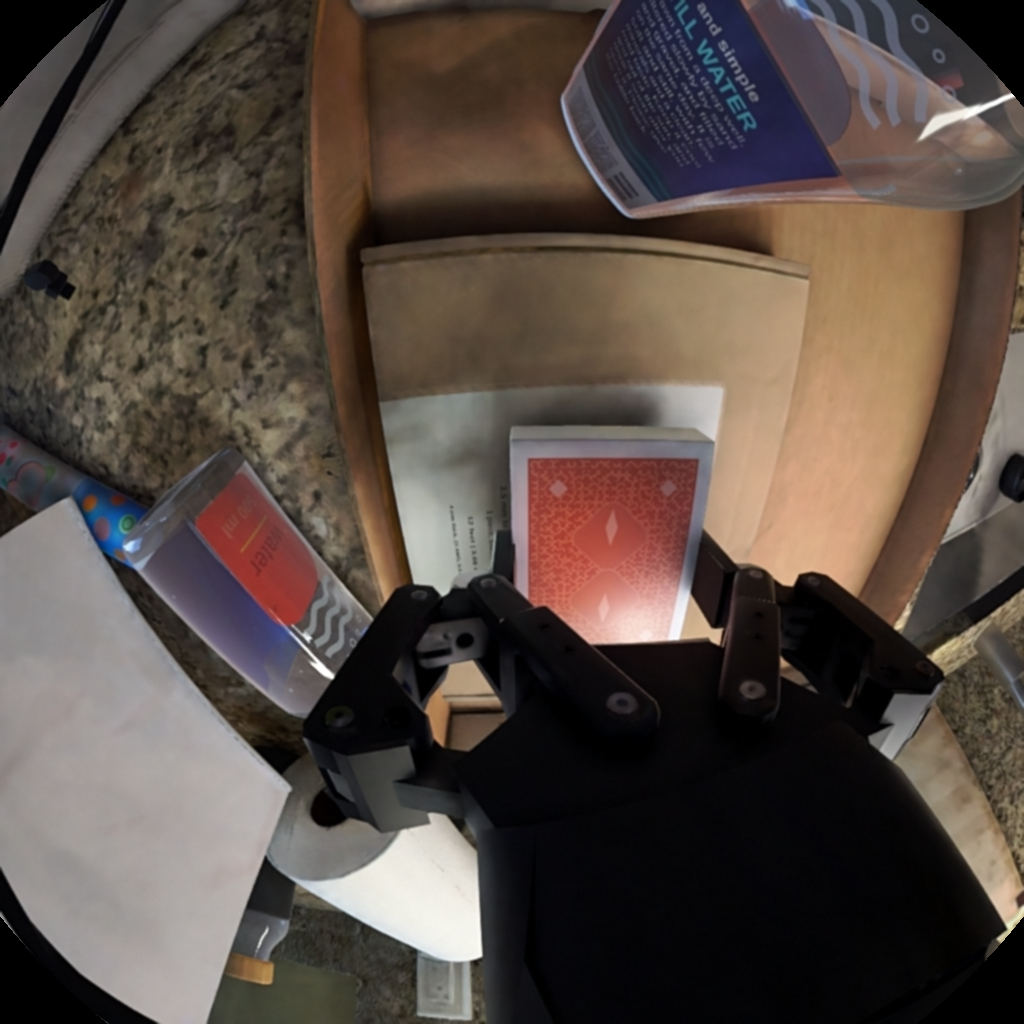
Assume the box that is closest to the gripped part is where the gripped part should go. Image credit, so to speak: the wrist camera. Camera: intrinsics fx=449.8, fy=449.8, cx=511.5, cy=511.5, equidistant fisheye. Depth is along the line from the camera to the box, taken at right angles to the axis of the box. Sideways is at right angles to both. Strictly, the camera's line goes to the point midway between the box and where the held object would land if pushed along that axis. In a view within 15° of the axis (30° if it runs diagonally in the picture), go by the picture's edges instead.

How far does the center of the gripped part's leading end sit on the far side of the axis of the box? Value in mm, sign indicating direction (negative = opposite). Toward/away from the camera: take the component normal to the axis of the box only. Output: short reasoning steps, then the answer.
Leading end at (599, 544), box at (598, 535)
Gap along the axis ≈ 15.4 mm
Pushed straight on, it lands at (591, 521)
Its miss has a component of 14.6 px towards the camera
Scale that way ≈ 1.92 px/mm
Offset = 14.6 / 1.92 = 7.6 mm
Answer: -7.6

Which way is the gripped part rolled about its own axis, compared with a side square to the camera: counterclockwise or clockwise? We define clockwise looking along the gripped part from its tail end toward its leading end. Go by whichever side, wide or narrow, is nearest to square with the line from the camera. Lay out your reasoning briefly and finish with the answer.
Across its leading end, its midline runs from (513, 545) to (680, 542)
Square to the camera, that would run from (518, 570) to (680, 517)
So it's rolled about 20° clockwise
Answer: clockwise

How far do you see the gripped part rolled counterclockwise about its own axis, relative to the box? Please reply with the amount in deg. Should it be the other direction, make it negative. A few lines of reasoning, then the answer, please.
Across its leading end, its midline runs from (513, 545) to (680, 542)
Matched to the box, that would run from (513, 546) to (681, 541)
So it's rolled about 1° clockwise
Answer: -1

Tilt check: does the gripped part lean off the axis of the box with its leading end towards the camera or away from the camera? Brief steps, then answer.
Leading end at (599, 544)
10 mm back along its center line: (603, 557)
If it were straight, that would be at (605, 561)
The difference has a component of 3.4 px towards the camera
At about 2.06 px/mm, that's 3.4 / 2.06 = 1.7 mm
Its tail end leans asin(1.7 / 10) = 10° that way, so its leading end points away from the camera
Answer: away

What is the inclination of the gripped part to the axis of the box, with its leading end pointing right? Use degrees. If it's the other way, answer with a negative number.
1

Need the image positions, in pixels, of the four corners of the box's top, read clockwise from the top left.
(357, 246), (813, 263), (704, 677), (442, 702)

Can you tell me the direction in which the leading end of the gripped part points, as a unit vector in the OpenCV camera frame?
[0.02, -0.41, 0.91]

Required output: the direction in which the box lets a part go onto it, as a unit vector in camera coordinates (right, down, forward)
[-0.05, -0.54, 0.84]
